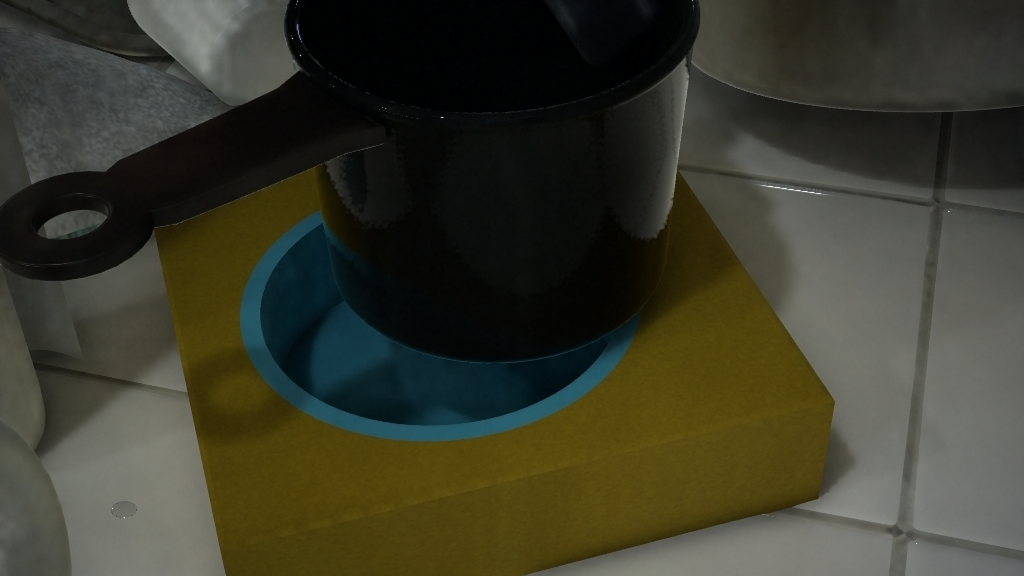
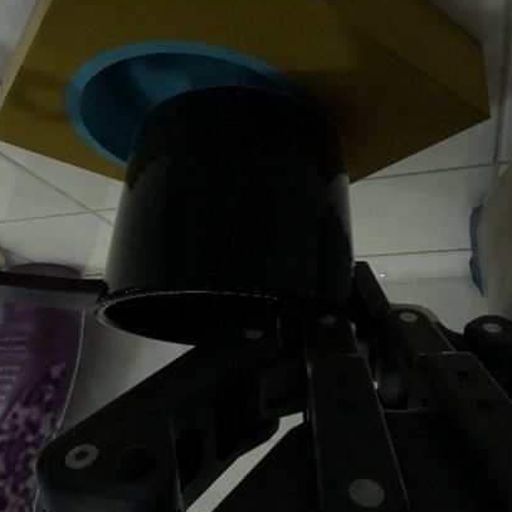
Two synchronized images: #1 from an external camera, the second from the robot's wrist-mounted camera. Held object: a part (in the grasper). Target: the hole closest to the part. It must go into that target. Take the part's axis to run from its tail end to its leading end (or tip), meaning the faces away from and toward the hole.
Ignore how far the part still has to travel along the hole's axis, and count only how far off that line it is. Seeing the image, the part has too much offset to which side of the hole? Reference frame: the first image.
The right
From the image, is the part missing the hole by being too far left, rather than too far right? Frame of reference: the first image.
No
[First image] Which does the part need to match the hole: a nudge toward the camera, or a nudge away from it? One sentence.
It needs a nudge toward the camera.
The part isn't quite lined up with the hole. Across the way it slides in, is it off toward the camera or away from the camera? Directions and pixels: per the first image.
away
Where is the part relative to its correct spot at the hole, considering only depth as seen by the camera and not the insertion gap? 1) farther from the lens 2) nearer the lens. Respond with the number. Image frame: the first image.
1
